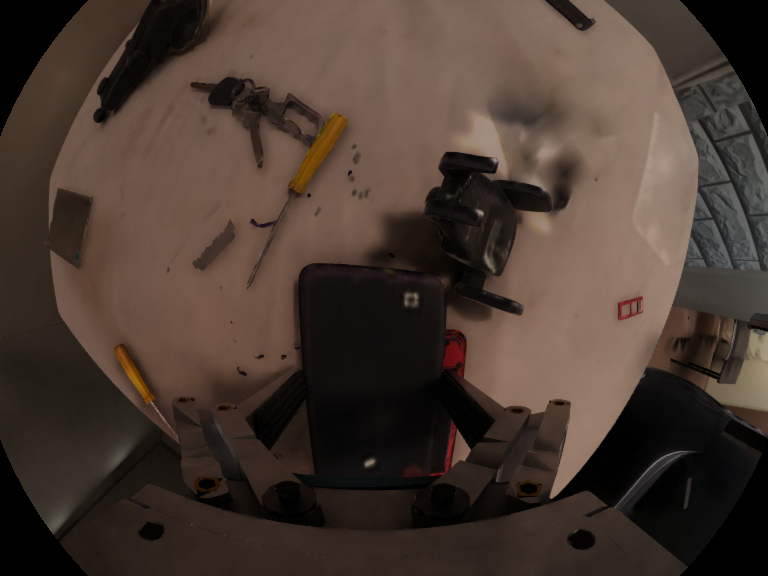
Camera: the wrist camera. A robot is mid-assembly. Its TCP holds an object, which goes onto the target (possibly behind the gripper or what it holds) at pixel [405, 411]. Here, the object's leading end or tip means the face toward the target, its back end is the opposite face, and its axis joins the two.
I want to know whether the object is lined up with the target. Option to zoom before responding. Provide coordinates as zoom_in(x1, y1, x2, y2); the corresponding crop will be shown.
zoom_in(210, 206, 580, 576)
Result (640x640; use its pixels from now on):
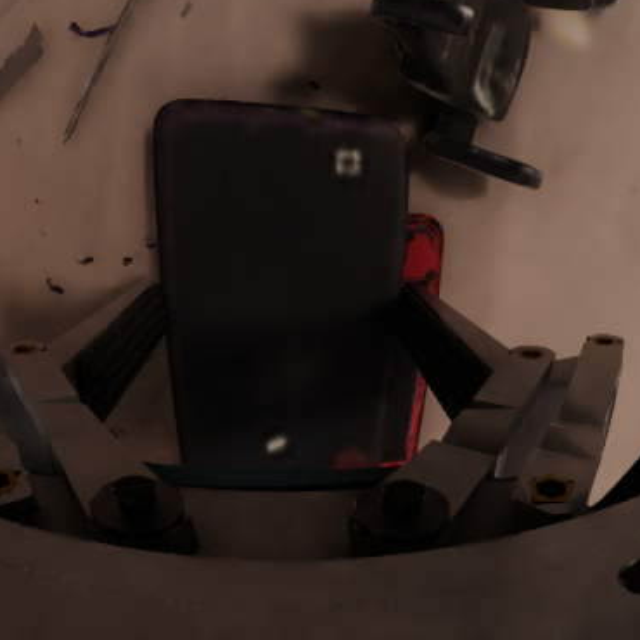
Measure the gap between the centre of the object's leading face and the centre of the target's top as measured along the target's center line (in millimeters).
14.1 mm
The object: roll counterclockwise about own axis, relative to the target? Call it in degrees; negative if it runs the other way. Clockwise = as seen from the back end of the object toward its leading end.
-1
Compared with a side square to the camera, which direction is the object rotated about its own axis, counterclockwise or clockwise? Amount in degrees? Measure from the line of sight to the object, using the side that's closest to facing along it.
Counterclockwise, 1°
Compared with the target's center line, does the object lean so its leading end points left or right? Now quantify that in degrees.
Right, 1°
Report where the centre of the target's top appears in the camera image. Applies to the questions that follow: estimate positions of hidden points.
(337, 355)
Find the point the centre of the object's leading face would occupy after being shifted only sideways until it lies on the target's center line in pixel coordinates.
(341, 374)
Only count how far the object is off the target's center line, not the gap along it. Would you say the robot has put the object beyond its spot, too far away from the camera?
No
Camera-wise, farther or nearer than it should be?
Nearer
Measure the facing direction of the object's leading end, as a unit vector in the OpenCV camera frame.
[-0.02, -0.10, 0.99]
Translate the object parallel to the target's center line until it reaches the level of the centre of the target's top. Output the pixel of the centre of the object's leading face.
(280, 326)
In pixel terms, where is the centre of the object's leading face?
(279, 344)
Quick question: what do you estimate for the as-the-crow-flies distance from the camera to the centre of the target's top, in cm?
19.8 cm
